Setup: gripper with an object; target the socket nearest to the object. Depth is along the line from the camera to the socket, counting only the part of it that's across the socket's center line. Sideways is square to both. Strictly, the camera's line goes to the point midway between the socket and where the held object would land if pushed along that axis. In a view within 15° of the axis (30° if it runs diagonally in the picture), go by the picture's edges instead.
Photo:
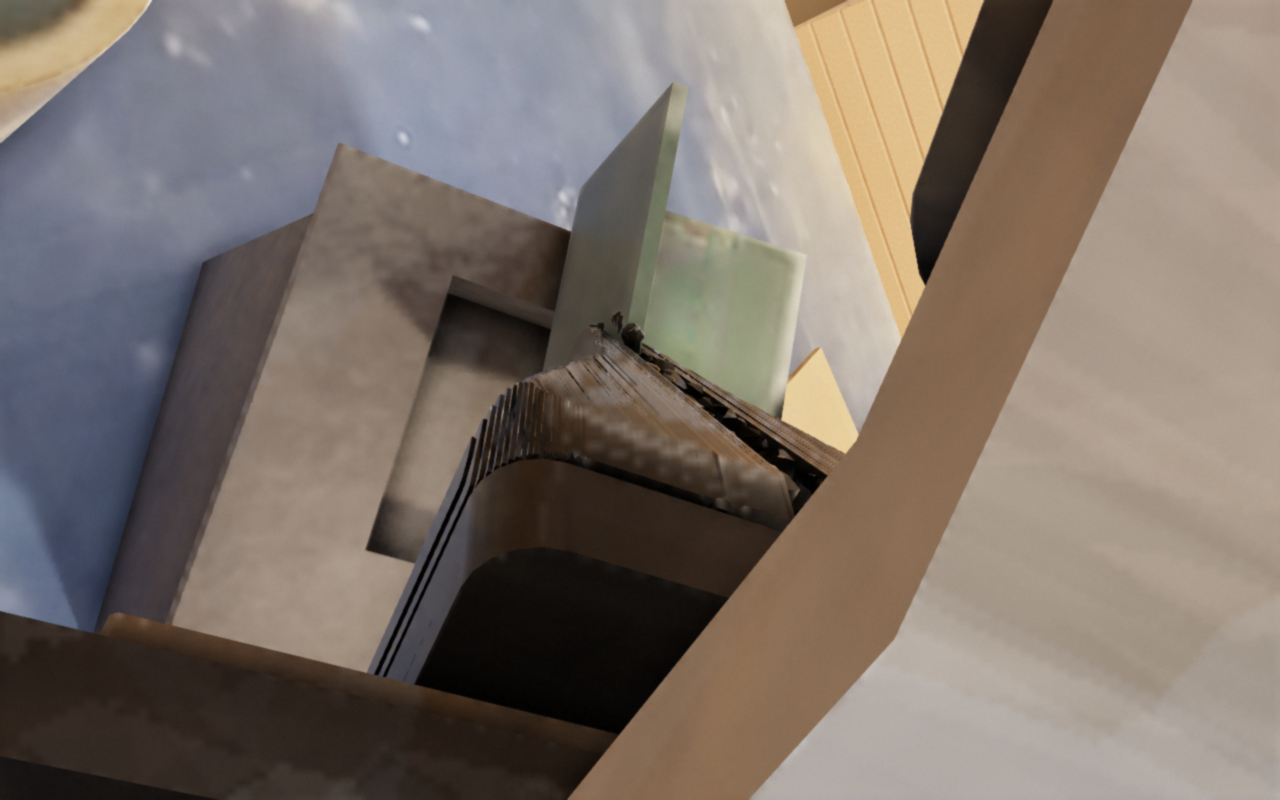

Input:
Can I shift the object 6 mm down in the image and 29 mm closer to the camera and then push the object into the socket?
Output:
No. Twist the object 5° clockwise, as seen from its tail end. Then make that move, and slide it straight in.

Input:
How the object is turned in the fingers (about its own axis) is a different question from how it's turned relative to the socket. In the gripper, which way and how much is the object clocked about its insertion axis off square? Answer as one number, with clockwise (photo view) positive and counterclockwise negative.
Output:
-5°

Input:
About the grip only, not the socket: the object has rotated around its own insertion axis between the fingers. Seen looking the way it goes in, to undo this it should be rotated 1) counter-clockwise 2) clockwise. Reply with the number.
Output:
2
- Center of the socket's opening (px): (541, 449)
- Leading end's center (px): (672, 345)
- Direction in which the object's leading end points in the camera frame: [-0.34, 0.13, 0.93]
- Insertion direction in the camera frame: [-0.34, 0.15, 0.93]
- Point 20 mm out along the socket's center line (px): (575, 434)
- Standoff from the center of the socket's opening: 1 mm
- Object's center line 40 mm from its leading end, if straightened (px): (780, 287)
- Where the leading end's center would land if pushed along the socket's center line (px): (669, 347)
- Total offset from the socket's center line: 29 mm
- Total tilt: 1°
